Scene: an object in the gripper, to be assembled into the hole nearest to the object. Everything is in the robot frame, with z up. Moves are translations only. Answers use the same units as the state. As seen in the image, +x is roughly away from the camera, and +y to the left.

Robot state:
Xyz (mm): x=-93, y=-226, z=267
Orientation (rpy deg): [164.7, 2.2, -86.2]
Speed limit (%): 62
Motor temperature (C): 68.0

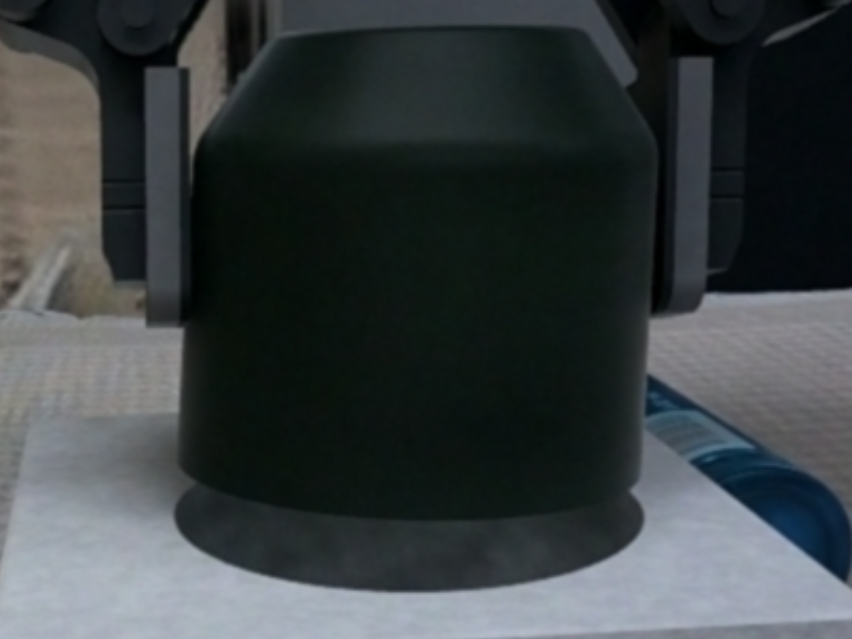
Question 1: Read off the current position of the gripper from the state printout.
x=-93, y=-226, z=267
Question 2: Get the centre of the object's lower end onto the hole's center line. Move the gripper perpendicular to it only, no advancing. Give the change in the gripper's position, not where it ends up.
x=-2, y=0, z=0
